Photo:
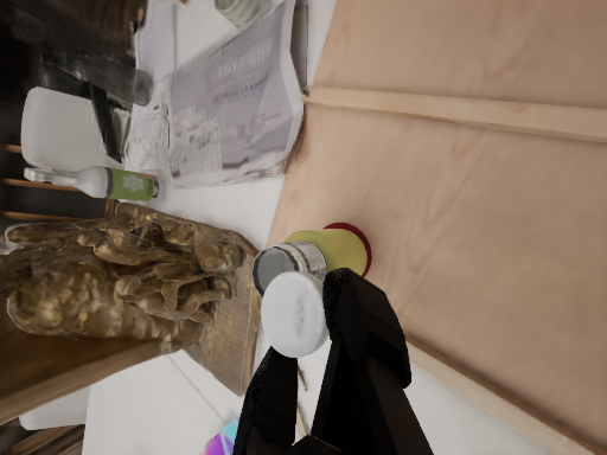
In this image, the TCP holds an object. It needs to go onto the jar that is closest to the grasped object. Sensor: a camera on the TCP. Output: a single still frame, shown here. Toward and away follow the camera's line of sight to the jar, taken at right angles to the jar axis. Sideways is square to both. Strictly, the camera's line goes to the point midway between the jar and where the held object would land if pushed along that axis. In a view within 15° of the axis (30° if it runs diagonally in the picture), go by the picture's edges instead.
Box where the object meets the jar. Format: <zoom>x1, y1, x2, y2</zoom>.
<zoom>210, 185, 480, 455</zoom>
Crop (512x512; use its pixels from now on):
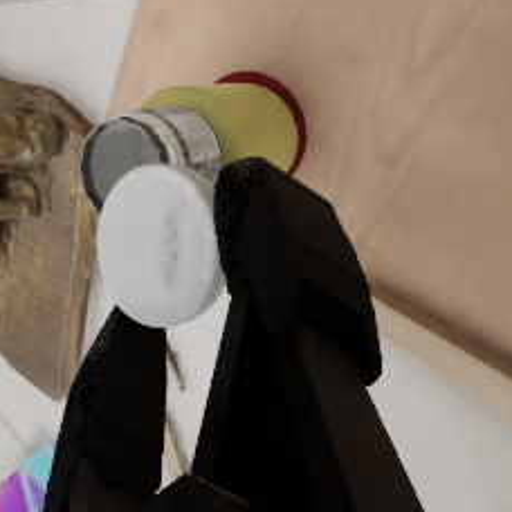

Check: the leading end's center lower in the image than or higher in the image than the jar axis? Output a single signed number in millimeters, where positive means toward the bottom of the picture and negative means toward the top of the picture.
34.0

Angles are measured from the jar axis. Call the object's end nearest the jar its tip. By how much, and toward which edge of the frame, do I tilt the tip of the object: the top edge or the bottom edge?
12.7° toward the top edge

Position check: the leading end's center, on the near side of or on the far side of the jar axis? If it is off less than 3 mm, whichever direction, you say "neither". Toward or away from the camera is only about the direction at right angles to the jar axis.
Near side
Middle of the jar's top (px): (118, 172)
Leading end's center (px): (167, 239)
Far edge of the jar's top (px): (81, 189)
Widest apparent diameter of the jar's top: 110 px
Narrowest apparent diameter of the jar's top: 82 px
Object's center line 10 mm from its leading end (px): (151, 241)
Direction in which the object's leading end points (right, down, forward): [0.59, 0.19, 0.78]
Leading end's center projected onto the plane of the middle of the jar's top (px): (192, 226)
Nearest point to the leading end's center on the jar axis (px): (90, 180)
